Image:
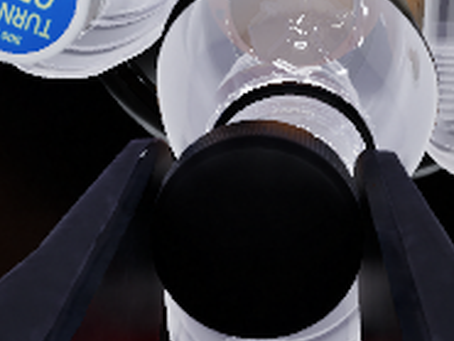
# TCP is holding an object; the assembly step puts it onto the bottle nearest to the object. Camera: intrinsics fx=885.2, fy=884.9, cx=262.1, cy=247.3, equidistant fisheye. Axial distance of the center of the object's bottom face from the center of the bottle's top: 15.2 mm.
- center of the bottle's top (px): (287,194)
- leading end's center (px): (259,218)
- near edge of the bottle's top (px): (296,123)
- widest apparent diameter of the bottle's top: 151 px
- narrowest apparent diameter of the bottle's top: 137 px
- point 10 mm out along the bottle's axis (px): (285,220)
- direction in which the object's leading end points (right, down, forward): [0.04, -0.33, 0.94]
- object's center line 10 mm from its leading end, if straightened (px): (254,249)
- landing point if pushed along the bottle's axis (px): (265,178)
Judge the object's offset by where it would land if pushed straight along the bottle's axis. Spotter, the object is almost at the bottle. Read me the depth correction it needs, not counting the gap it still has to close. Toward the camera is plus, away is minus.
-2.3 mm
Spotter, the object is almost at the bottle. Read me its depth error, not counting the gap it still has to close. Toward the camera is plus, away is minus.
+2.3 mm
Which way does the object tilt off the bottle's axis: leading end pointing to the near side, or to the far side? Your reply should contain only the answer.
far side
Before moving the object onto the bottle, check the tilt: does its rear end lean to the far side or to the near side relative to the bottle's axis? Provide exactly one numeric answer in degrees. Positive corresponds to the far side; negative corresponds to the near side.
-8.1
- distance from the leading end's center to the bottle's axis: 4.5 mm
